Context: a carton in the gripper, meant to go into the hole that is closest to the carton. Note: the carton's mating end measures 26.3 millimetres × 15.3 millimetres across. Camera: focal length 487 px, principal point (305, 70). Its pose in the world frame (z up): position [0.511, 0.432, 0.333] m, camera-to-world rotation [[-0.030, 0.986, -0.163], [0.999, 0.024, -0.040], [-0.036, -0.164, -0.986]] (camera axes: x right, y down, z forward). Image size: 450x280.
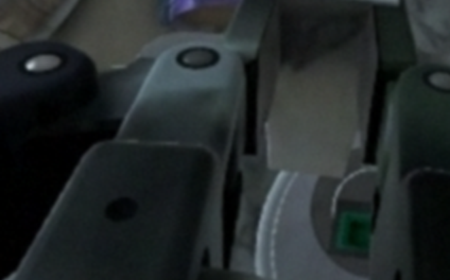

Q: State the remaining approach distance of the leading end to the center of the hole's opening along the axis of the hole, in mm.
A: Unclear from this far: roughly 89 to 118 mm. A closer look would help.

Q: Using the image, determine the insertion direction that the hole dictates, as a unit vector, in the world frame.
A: [0.38, 0.27, -0.89]

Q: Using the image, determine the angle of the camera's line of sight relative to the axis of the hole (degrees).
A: 18°

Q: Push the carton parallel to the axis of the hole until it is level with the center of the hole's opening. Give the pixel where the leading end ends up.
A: (367, 232)

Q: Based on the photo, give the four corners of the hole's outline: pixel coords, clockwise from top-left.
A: (346, 214), (395, 220), (391, 252), (341, 244)

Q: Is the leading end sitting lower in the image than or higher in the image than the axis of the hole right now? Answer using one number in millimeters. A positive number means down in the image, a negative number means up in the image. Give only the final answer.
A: -0.3

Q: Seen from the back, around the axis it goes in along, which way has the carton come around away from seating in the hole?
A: Counterclockwise

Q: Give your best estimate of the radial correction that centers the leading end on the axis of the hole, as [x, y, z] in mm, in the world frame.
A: [0.2, 0.4, 0.2]

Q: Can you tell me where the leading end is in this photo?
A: (307, 154)

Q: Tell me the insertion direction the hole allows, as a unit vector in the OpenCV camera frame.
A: [0.29, 0.52, 0.80]

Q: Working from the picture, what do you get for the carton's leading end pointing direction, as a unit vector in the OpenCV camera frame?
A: [-0.04, 0.53, 0.85]

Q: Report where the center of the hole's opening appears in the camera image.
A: (368, 232)

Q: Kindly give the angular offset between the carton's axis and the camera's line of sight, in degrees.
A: 22°

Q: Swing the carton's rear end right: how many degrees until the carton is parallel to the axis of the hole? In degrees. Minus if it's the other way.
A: -19

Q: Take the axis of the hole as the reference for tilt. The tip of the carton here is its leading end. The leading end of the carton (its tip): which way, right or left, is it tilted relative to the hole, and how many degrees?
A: Left, 19°

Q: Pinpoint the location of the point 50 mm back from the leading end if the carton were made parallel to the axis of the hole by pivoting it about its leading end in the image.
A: (255, 84)
